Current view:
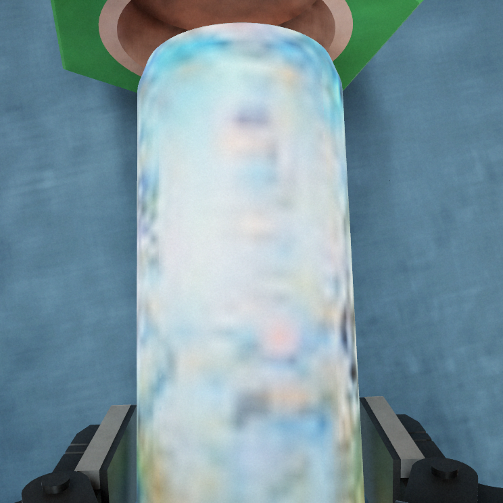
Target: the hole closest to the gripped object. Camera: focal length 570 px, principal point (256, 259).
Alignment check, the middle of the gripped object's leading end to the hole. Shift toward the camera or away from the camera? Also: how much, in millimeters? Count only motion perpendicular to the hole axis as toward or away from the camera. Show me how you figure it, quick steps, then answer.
Leading end at (239, 72), hole at (227, 39)
Gap along the axis ≈ 4.6 mm
Pushed straight in, it lands at (239, 56)
Its miss has a component of 17.5 px away from the camera
Scale that way ≈ 1.91 px/mm
Offset = 17.5 / 1.91 = 9.2 mm
Answer: 9.2 mm toward
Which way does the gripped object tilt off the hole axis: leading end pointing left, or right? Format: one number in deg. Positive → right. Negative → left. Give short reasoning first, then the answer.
Leading end at (239, 72)
50 mm back along its center line: (244, 251)
If it were straight, that would be at (245, 251)
The difference has a component of 1.4 px left
At about 3.8 px/mm, that's 1.4 / 3.8 = 0.4 mm
Its rear end leans asin(0.4 / 50) = 0° that way
Answer: 0
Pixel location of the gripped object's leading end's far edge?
(240, 110)
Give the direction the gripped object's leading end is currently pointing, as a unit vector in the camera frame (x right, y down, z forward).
[-0.03, -0.99, 0.15]
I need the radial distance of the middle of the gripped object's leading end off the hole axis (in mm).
9.7
